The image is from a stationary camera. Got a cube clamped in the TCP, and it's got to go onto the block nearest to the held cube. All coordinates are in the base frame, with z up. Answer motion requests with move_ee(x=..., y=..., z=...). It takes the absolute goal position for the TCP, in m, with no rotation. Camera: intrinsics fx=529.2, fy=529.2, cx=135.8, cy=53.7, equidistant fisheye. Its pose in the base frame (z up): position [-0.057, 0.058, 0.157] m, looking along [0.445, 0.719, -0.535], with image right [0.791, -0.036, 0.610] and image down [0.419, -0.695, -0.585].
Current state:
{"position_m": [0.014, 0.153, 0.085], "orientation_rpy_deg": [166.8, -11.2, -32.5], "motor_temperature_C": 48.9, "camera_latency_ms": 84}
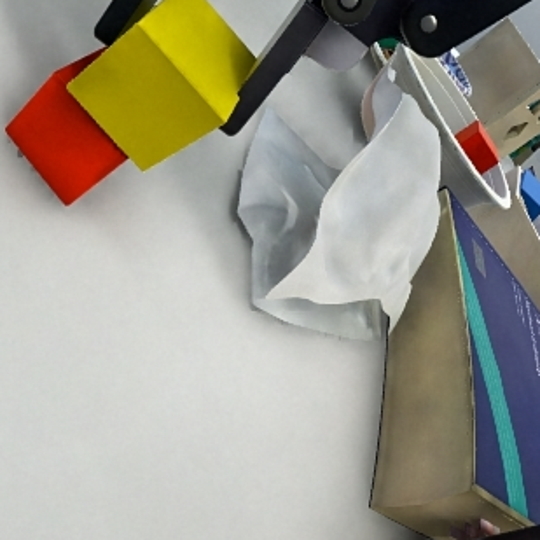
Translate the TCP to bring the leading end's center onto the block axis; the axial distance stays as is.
move_ee(x=0.012, y=0.156, z=0.085)

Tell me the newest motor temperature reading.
48.9 C

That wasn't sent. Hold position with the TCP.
move_ee(x=0.014, y=0.153, z=0.085)
